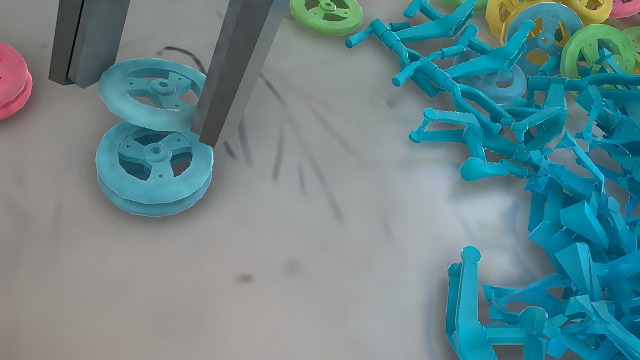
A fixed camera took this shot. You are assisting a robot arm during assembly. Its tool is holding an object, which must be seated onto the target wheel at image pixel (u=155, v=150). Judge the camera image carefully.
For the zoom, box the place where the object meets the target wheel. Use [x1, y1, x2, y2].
[50, 50, 310, 310]
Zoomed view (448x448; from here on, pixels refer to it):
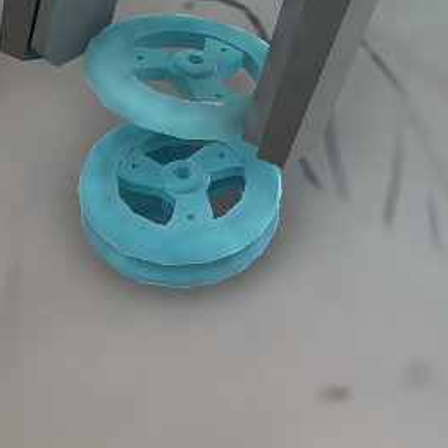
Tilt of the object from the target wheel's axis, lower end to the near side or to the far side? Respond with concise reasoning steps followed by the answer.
Lower end at (191,87)
10 mm back along its center line: (199,29)
If it were straight, that would be at (189,36)
The difference has a component of 8.5 px to the far side
At about 4.56 px/mm, that's 8.5 / 4.56 = 1.9 mm
Its upper end leans asin(1.9 / 10) = 11° that way, so its lower end points to the near side
=> Near side
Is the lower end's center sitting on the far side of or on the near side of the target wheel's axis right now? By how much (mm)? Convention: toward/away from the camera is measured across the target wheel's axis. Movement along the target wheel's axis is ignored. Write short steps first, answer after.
Lower end at (191,87), target wheel at (182,172)
Gap along the axis ≈ 11.2 mm
Pushed straight on, it lands at (194,138)
Its miss has a component of 34.5 px to the far side
Scale that way ≈ 4.64 px/mm
Offset = 34.5 / 4.64 = 7.4 mm
=> Far side, 7.4 mm
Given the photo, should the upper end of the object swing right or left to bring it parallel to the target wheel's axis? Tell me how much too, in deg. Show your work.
Lower end at (191,87)
10 mm back along its center line: (199,29)
If it were straight, that would be at (189,36)
The difference has a component of 10.1 px right
At about 7.19 px/mm, that's 10.1 / 7.19 = 1.4 mm
Its upper end leans asin(1.4 / 10) = 8° that way, so its lower end points left
=> Left, 8°
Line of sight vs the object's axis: 58°
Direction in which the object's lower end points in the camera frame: [-0.29, 0.75, 0.59]
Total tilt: 14°
